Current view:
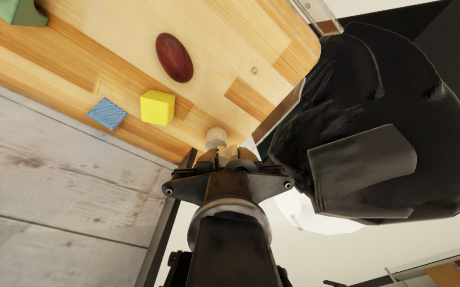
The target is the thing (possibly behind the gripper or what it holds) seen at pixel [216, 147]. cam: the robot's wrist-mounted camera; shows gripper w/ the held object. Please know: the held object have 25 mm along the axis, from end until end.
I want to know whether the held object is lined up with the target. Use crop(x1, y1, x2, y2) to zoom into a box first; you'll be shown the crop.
crop(160, 100, 260, 200)
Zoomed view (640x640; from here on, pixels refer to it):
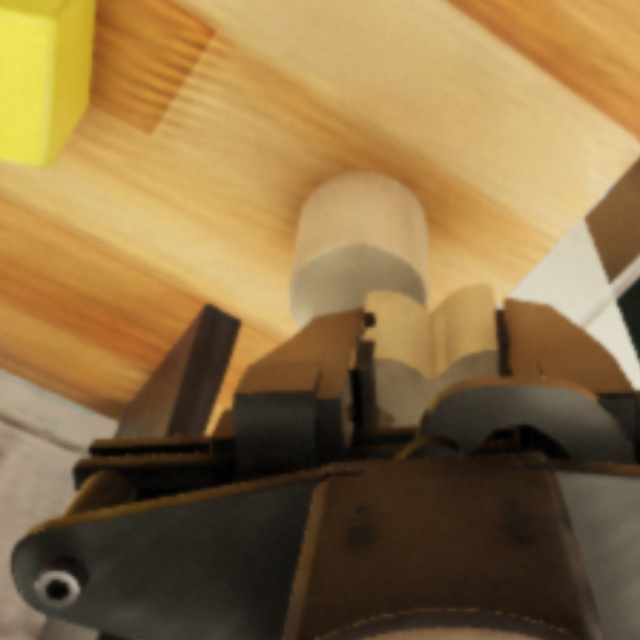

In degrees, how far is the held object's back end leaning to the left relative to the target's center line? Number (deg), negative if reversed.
+1

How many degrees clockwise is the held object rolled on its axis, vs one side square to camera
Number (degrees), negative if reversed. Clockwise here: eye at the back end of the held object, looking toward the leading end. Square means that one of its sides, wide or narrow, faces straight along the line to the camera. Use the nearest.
-2

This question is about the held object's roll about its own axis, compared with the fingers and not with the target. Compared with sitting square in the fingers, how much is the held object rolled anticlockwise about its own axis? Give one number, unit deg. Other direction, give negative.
+2

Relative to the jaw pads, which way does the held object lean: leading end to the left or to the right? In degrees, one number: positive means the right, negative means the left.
0

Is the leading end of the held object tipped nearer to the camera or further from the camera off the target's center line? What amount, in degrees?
9° further

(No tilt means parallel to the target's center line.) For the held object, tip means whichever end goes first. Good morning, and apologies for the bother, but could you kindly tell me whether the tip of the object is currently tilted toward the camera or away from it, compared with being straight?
Away

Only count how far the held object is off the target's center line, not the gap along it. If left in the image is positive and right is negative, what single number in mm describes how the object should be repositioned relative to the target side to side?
+14.8 mm

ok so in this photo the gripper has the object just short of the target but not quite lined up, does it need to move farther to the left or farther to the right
farther to the left

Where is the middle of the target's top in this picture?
(358, 302)

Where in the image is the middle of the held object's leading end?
(433, 343)

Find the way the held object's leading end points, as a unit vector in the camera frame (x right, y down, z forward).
[-0.03, -0.42, 0.91]

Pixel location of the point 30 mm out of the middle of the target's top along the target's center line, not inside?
(353, 402)

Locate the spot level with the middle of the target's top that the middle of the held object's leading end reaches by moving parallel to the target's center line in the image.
(431, 302)
